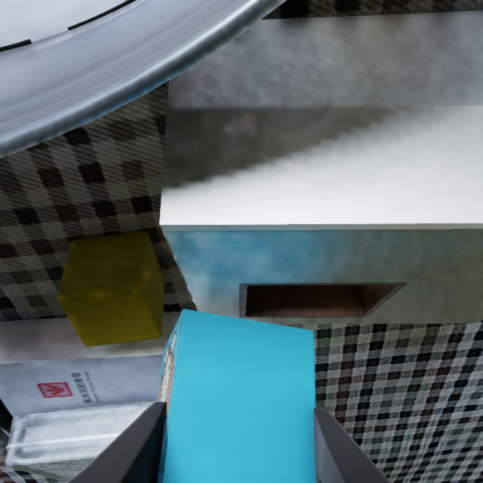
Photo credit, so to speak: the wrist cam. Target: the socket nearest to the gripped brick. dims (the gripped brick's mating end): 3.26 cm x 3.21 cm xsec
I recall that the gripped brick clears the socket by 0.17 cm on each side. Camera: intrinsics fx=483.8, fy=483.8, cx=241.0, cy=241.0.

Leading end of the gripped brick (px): (233, 340)
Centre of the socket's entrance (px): (312, 302)
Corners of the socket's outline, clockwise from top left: (245, 285), (398, 284), (364, 316), (245, 316)
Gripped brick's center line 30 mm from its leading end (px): (223, 466)
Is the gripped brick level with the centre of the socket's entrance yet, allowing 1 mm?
No
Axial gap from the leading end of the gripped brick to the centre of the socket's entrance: 10 mm
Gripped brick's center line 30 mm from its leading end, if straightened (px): (232, 467)
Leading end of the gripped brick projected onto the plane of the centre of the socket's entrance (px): (233, 302)
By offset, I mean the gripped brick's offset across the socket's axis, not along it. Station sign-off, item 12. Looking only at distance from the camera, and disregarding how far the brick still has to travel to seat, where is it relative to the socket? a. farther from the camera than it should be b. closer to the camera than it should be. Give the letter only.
b
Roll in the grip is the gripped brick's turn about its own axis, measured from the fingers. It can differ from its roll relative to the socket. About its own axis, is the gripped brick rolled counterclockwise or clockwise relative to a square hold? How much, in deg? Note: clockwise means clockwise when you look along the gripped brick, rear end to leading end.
Clockwise, 15°
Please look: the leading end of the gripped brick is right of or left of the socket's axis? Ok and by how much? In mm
Left, 21 mm
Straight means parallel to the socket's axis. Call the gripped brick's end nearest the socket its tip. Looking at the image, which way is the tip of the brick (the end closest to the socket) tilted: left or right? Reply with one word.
right
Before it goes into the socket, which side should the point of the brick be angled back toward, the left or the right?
It should be angled back toward the left.
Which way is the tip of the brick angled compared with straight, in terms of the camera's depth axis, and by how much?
Away from the camera, 10°
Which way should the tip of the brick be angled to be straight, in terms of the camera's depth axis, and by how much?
Toward the camera, 10°
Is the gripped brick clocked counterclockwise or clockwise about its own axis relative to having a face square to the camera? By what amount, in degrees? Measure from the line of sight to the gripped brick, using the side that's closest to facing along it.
Clockwise, 13°
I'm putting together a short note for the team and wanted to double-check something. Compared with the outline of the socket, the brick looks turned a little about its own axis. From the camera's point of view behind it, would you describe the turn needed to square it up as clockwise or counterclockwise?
Counterclockwise
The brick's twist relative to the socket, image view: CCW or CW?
CW
